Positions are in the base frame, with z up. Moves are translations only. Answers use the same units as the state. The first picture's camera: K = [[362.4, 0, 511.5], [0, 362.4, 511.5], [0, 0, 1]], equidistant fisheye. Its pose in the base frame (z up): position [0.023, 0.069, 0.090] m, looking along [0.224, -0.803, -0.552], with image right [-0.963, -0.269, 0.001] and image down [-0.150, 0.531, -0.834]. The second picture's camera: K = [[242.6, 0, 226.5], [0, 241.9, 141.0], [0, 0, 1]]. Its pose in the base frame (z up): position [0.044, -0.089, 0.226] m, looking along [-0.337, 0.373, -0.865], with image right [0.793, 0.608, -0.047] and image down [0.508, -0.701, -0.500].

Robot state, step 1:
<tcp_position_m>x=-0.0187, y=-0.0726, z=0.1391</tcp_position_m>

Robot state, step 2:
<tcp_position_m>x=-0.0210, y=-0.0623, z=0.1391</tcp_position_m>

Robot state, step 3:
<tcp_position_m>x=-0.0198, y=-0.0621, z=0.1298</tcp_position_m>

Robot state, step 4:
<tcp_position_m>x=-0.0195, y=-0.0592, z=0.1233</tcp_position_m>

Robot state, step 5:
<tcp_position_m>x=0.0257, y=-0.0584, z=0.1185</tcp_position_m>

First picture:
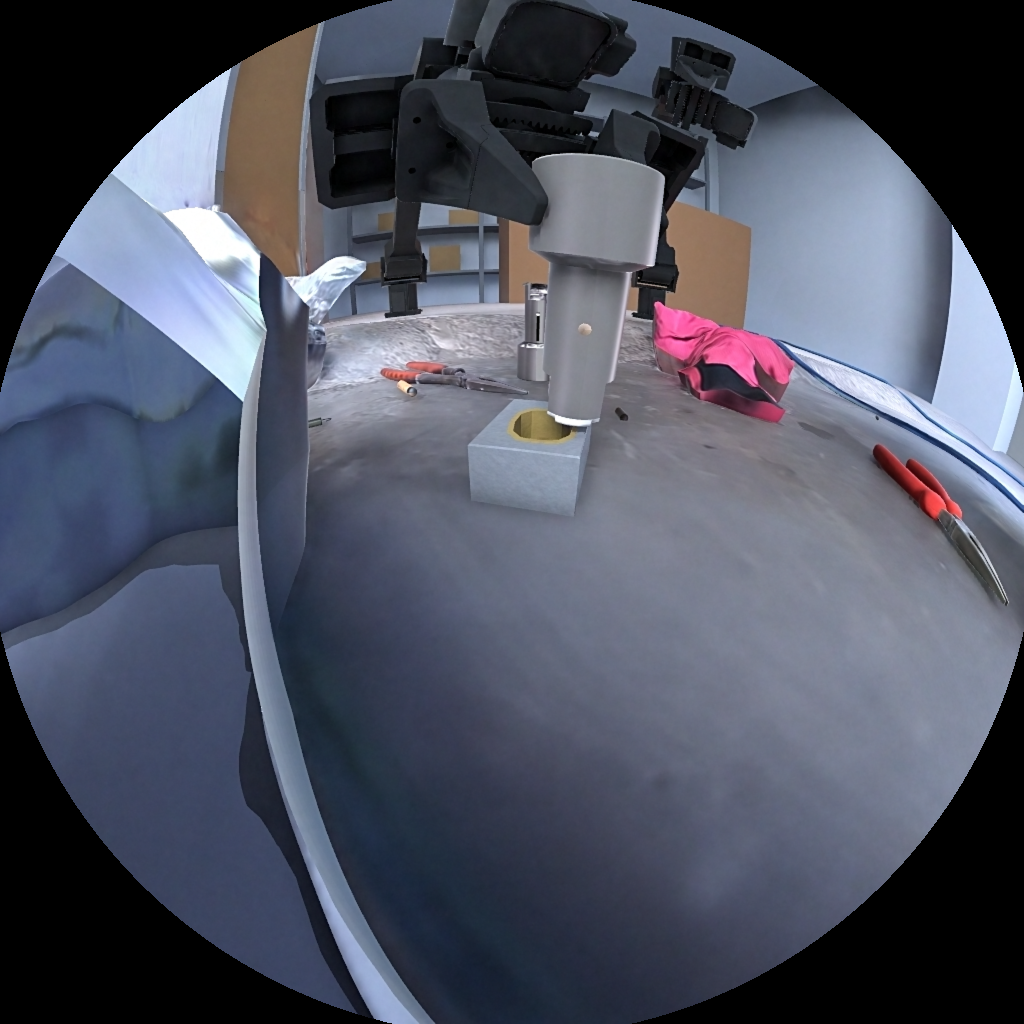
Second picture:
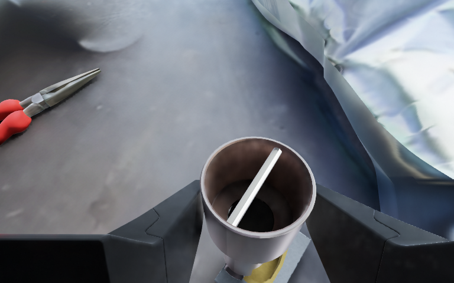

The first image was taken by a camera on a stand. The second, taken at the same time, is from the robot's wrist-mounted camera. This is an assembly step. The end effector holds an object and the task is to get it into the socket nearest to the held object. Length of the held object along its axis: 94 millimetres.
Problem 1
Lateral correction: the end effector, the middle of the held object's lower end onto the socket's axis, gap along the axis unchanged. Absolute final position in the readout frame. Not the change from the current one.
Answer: x=0.0365, y=-0.0508, z=0.1185
